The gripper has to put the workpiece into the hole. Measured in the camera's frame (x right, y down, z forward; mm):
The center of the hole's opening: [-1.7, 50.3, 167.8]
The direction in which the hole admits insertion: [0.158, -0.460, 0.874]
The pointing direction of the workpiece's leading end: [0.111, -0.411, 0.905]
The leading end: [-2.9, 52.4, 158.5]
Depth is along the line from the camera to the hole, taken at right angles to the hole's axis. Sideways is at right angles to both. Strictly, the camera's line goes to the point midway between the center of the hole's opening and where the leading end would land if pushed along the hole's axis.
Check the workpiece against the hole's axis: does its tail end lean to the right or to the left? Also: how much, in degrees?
2.1° right
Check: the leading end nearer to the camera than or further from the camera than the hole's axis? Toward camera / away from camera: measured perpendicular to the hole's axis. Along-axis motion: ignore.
nearer
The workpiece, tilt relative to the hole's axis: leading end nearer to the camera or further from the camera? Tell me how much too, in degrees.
3.7° further
